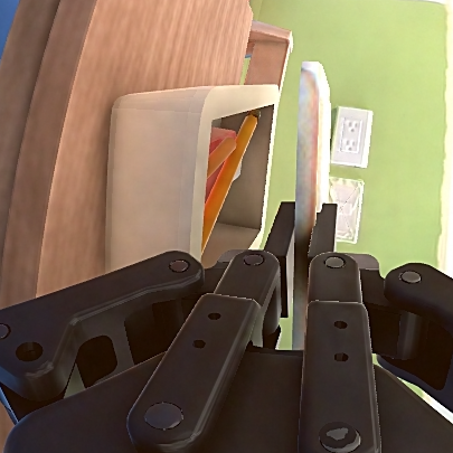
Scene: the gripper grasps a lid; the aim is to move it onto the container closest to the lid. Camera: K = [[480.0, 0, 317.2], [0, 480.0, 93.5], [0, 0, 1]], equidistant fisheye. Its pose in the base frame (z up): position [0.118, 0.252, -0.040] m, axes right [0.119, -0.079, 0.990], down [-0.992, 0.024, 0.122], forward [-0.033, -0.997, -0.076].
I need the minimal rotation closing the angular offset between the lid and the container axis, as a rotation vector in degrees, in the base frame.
[-2, -5, 0]
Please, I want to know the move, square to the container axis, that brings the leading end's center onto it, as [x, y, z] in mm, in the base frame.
[-4.6, -19.0, 0.0]
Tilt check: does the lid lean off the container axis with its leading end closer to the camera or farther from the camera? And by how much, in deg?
1° closer
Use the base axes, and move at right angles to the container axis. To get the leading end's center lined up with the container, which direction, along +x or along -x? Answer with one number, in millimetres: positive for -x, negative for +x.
5
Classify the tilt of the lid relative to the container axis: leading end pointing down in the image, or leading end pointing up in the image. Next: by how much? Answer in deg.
6° down
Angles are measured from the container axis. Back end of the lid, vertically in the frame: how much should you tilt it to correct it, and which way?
6°, down
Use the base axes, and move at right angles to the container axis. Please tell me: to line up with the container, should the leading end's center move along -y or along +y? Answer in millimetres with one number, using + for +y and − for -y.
-19
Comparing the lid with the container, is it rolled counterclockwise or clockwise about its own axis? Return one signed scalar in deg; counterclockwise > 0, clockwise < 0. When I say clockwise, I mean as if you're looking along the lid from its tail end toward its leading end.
-4
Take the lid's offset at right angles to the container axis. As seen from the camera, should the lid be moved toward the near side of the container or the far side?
far
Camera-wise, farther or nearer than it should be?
Nearer
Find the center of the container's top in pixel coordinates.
(243, 191)
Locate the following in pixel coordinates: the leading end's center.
(310, 202)
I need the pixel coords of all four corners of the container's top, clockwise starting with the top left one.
(203, 85), (280, 83), (263, 240), (185, 370)
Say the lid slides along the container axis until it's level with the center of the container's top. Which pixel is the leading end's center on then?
(235, 191)
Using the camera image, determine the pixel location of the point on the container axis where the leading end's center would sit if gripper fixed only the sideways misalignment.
(312, 202)
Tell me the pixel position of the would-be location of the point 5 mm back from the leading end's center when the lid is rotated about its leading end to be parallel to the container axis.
(320, 204)
